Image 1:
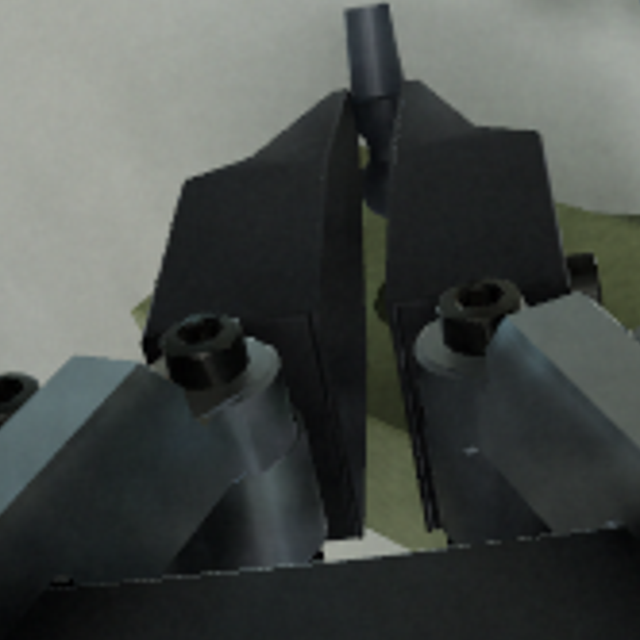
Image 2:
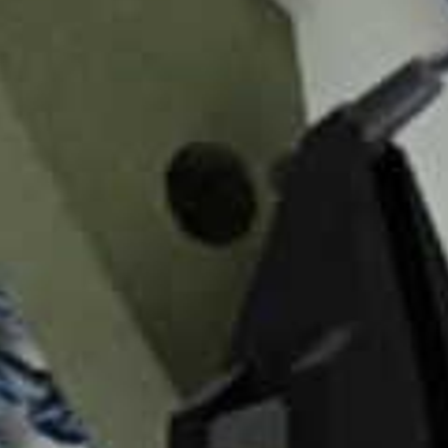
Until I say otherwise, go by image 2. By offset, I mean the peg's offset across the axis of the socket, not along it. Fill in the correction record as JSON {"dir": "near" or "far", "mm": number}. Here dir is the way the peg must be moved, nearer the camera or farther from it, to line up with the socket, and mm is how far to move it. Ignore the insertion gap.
{"dir": "far", "mm": 2.3}
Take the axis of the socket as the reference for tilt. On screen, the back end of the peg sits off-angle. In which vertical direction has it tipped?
Up
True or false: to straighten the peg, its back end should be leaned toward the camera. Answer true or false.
true
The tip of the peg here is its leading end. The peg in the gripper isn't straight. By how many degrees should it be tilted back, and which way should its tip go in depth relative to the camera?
22°, tip away from the camera
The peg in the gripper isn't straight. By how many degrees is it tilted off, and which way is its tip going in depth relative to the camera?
22°, tip toward the camera
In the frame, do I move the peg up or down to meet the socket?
up
